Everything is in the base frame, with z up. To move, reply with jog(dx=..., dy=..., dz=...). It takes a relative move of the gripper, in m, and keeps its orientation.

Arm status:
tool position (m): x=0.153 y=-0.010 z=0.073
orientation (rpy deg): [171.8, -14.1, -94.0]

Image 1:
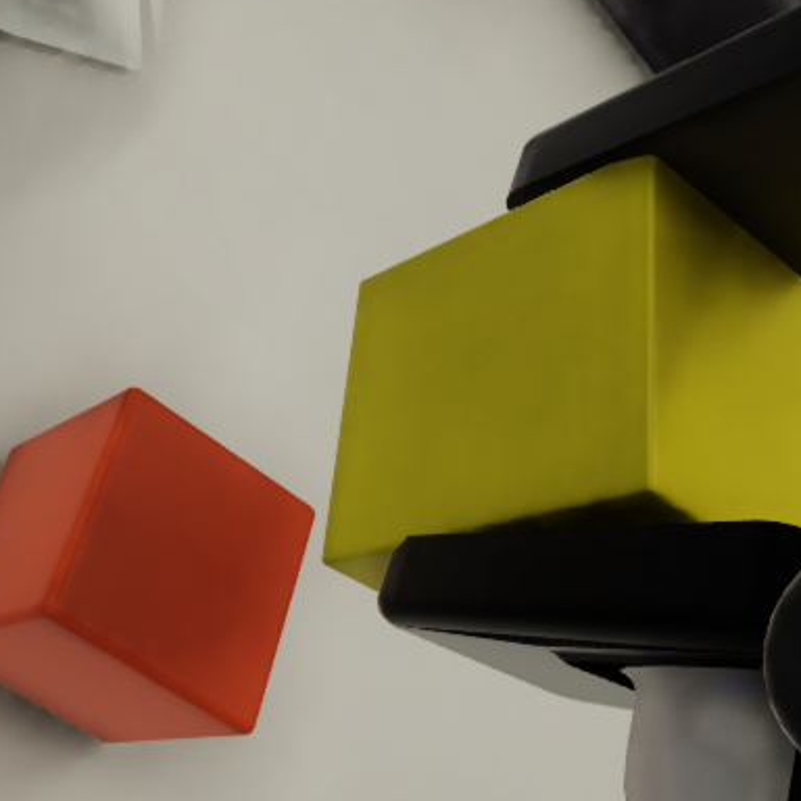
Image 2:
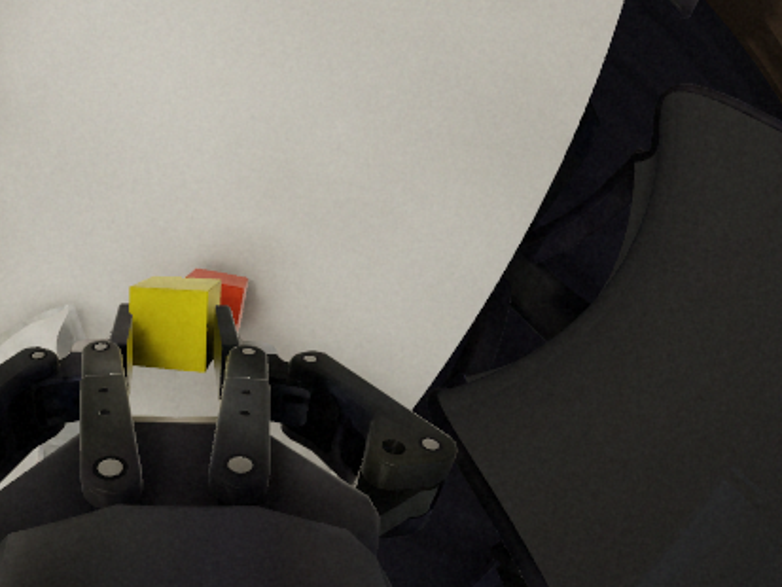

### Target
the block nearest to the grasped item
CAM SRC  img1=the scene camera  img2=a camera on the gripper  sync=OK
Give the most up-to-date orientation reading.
[171.8, -14.1, -94.0]
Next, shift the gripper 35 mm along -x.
jog(dx=-0.035, dy=0.000, dz=0.000)
